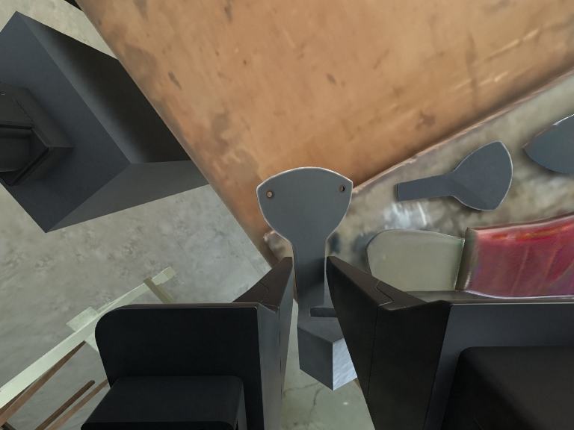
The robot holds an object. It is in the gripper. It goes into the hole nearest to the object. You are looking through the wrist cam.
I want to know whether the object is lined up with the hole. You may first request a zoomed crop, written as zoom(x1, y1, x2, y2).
zoom(260, 210, 400, 350)
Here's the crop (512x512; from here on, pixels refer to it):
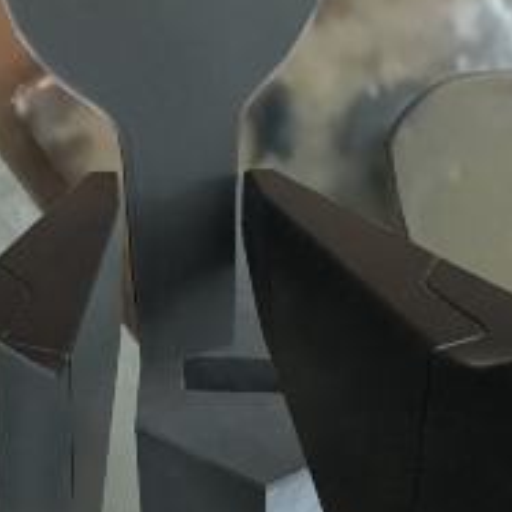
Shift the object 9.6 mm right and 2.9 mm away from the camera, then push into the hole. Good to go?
No. Swing the object's rear end 5 deg towards the camera, pivoting on its leading end. Turn it 23 deg clockwise, as seen from its rear end. Then make that move, and push it straight in.
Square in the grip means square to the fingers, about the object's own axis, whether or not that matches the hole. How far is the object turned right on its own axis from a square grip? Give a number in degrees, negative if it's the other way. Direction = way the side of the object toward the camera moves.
16
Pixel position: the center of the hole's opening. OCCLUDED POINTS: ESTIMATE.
(254, 374)
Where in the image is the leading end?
(187, 356)
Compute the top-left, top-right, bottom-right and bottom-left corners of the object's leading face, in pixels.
(140, 364), (230, 343), (234, 347), (143, 369)
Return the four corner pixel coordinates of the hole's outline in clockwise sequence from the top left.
(182, 356), (323, 360), (331, 395), (182, 390)
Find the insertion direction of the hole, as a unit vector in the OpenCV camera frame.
[0.07, 0.96, 0.27]
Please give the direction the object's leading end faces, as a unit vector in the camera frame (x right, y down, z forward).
[0.06, 0.98, 0.20]
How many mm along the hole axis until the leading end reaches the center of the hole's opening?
5.3 mm
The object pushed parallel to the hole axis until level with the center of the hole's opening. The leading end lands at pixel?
(189, 386)
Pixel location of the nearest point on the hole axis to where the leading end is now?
(253, 345)
